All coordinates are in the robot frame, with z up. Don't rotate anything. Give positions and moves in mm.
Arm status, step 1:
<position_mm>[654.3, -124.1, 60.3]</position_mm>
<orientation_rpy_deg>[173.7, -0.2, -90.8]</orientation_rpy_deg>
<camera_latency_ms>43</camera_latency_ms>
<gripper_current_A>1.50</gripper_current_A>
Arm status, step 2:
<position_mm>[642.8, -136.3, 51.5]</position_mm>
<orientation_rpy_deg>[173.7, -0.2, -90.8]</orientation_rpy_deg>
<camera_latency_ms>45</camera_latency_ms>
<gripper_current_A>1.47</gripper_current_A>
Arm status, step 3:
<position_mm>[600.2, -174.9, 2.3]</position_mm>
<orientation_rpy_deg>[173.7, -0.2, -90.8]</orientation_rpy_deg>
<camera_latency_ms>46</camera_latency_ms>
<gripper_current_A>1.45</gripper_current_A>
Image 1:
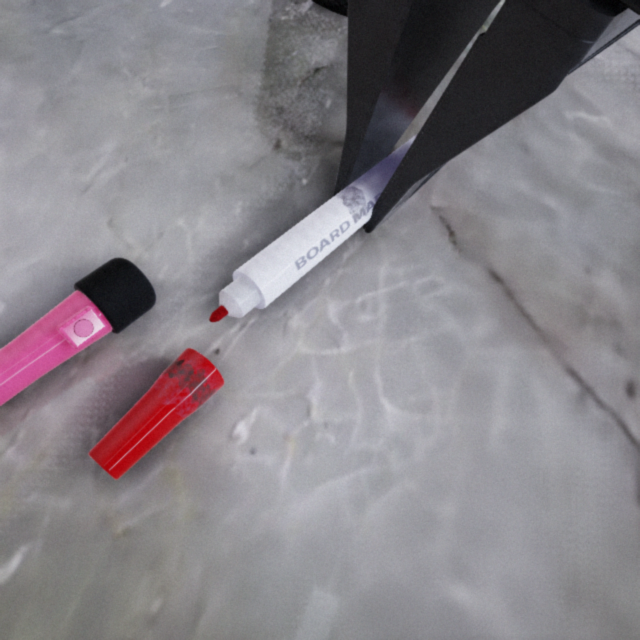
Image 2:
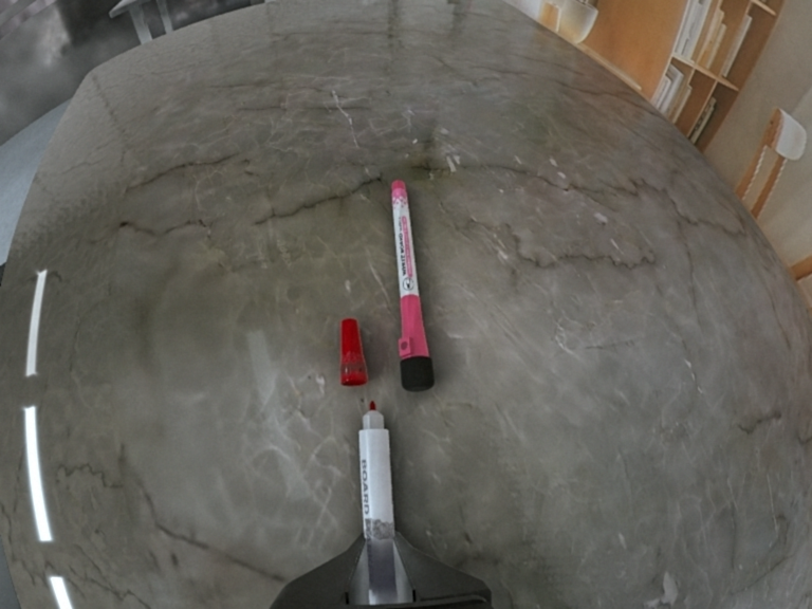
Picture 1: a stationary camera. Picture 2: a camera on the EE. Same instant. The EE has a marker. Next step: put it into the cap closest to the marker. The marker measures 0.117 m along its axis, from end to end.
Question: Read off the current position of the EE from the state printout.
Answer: [600.2, -174.9, 2.3]
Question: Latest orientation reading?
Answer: [173.7, -0.2, -90.8]
